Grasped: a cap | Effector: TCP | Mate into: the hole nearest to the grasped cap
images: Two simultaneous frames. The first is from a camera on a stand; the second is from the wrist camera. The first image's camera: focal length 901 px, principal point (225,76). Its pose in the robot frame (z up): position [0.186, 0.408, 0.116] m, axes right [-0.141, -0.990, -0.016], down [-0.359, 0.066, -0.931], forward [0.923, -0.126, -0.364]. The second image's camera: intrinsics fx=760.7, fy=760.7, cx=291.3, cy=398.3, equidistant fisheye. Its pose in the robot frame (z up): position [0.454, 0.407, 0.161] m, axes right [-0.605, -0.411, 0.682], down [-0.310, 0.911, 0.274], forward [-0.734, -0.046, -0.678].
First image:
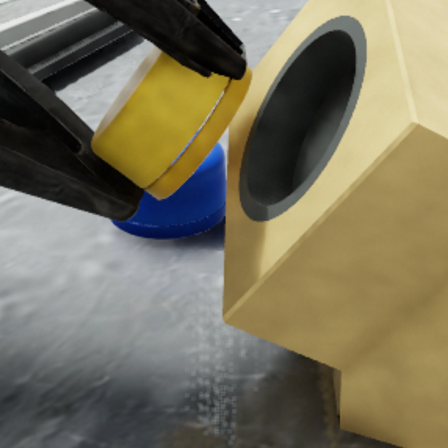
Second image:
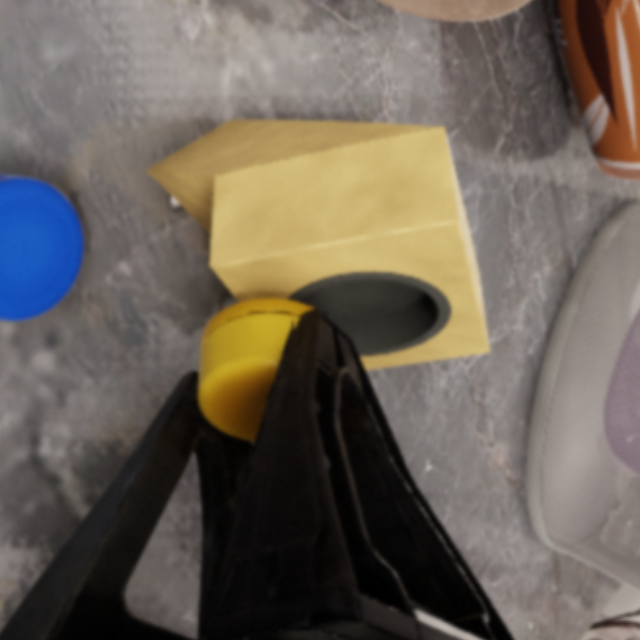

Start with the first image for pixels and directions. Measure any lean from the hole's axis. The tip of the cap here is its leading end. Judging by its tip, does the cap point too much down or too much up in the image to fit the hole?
down
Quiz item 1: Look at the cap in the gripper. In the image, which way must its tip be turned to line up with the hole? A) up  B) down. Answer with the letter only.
A
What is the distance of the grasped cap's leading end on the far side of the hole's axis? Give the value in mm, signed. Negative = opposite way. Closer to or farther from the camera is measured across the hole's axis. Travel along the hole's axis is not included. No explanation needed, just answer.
18
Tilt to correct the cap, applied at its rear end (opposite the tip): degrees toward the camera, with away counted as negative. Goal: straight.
7°
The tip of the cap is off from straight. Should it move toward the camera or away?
away
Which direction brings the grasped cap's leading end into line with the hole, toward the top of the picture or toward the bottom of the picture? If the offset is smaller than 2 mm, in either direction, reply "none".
up
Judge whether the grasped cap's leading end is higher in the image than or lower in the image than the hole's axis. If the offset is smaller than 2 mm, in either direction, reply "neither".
lower
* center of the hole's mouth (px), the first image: (298,116)
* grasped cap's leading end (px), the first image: (204,133)
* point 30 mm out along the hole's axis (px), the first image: (145,39)
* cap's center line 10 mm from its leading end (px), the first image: (162,103)
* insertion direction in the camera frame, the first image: [0.85, 0.43, 0.30]
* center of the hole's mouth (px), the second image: (365,318)
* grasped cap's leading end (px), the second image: (271,344)
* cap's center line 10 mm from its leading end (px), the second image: (270,381)
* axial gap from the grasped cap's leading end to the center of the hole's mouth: 8 mm
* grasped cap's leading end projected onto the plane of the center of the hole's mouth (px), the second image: (271,312)
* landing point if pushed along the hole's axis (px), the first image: (240,150)
